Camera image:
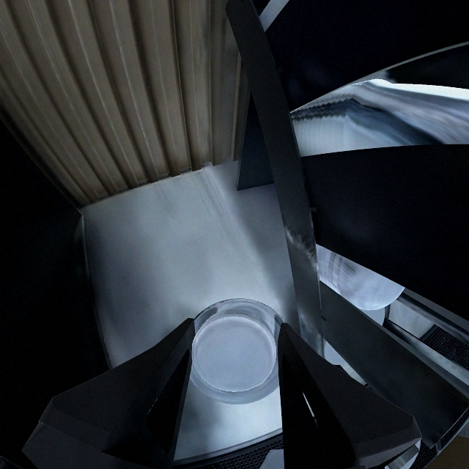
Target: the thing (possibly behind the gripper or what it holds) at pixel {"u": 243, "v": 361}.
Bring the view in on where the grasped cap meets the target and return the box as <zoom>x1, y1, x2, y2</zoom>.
<zoom>140, 230, 310, 400</zoom>
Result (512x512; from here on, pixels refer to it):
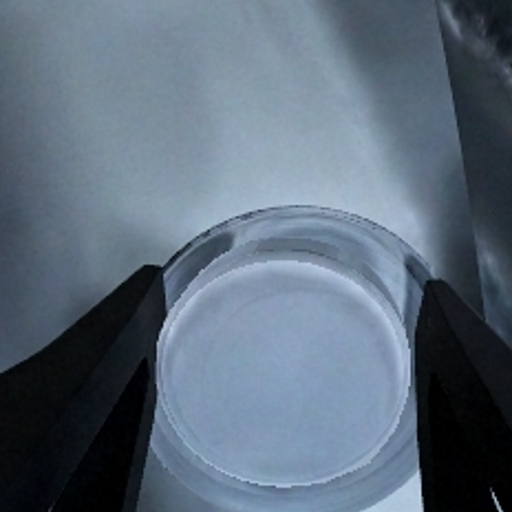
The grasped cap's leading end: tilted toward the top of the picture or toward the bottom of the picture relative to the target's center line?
Up
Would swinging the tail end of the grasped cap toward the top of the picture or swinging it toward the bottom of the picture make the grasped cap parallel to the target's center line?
Up
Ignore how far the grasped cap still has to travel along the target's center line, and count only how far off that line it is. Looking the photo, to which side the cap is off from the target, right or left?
Left
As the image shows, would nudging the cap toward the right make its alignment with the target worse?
No
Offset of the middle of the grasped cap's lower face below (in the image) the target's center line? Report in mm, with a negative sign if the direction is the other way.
-10.2
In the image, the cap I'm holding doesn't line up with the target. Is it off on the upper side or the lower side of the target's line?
upper
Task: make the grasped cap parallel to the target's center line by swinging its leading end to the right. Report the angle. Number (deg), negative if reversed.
-3
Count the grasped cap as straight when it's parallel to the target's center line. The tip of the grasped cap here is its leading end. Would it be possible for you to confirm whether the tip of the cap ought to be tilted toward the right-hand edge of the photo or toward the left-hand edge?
It ought to be tilted toward the left-hand edge.
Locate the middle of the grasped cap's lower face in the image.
[288, 349]
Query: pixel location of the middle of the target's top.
[311, 396]
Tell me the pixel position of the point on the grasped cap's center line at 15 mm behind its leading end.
[288, 368]
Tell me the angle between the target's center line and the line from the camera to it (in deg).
10
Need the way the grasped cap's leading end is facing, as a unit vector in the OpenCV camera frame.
[0.00, 0.27, 0.96]
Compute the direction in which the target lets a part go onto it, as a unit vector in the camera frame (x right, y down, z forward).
[-0.06, 0.39, 0.92]
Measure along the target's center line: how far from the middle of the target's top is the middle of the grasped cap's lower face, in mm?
Can't tell exactly when looking along the axis: roughly 0 to 15 mm. A side view would help.
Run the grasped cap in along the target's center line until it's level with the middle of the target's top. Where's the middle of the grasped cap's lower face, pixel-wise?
[284, 345]
